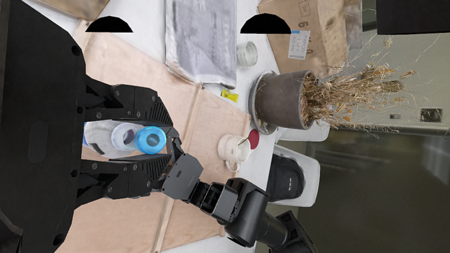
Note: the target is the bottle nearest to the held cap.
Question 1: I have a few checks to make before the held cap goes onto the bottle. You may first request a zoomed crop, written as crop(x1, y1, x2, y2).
crop(100, 90, 200, 190)
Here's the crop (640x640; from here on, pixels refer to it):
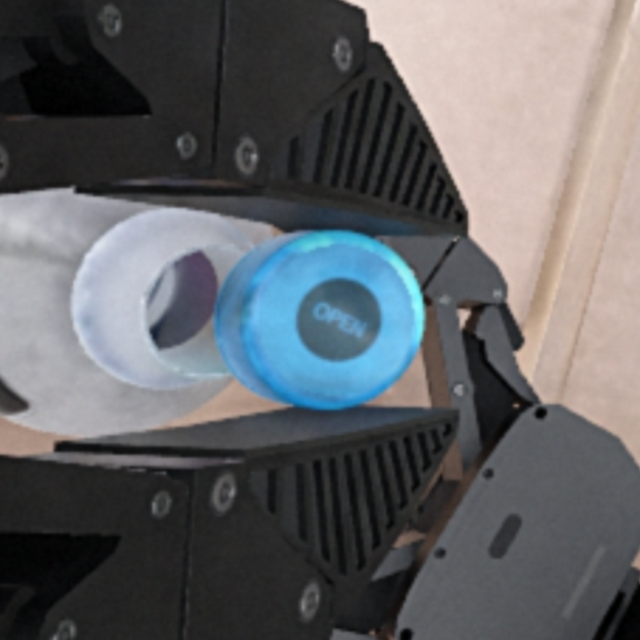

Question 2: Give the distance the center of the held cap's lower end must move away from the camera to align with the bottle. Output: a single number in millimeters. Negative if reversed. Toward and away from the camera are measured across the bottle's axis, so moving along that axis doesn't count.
-13

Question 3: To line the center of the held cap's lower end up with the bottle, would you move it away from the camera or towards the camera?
towards

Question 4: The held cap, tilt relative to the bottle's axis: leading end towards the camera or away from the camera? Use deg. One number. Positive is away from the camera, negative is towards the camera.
11.2

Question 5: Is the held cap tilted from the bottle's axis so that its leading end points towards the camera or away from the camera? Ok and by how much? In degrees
11.2 degrees away
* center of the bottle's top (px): (213, 309)
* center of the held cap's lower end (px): (307, 317)
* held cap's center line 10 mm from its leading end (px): (325, 319)
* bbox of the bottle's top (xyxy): [135, 238, 283, 380]
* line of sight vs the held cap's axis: 17.2 degrees
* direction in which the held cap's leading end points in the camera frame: [-0.64, 0.04, 0.76]
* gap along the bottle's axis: 8 mm
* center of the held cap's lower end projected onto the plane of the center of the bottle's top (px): (287, 312)
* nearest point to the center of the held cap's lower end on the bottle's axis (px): (232, 315)
